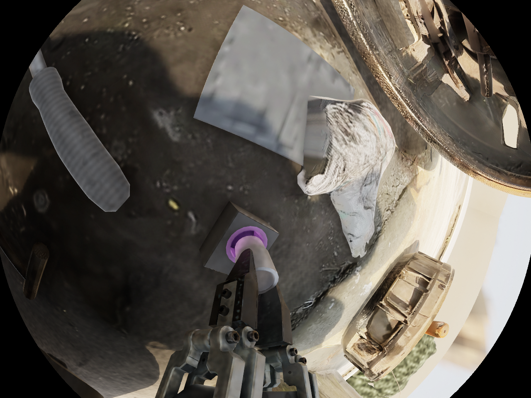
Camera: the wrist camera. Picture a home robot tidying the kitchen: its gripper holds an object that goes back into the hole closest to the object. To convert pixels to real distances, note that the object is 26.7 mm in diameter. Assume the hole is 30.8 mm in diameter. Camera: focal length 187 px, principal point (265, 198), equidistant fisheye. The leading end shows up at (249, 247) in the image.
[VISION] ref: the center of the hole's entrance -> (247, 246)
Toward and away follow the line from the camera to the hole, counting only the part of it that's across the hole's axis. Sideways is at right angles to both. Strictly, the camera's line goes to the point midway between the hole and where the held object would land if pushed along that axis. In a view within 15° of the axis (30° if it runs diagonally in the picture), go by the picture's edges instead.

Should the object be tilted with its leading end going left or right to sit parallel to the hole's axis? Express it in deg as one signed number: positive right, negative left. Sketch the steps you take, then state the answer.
Leading end at (249, 247)
30 mm back along its center line: (256, 271)
If it were straight, that would be at (264, 268)
The difference has a component of 8.9 px left
At about 1.4 px/mm, that's 8.9 / 1.4 = 6.4 mm
Its back end leans asin(6.4 / 30) = 12° that way, so its leading end points right
Answer: -12
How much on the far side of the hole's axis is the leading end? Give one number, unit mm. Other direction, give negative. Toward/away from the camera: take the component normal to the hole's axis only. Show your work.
Leading end at (249, 247), hole at (247, 246)
Gap along the axis ≈ 6.9 mm
Pushed straight in, it lands at (246, 243)
Its miss has a component of 2.8 px closer to the camera
Scale that way ≈ 0.92 px/mm
Offset = 2.8 / 0.92 = 3.0 mm
Answer: -3.0
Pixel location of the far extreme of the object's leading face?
(255, 256)
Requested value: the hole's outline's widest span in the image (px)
35 px
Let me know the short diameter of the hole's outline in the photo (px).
28 px
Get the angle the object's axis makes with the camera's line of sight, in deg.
37°
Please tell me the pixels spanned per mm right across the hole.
1.1
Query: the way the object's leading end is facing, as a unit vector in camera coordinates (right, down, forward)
[-0.24, -0.36, 0.90]
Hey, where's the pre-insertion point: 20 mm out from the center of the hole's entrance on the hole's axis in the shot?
(256, 258)
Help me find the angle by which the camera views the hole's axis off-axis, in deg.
37°
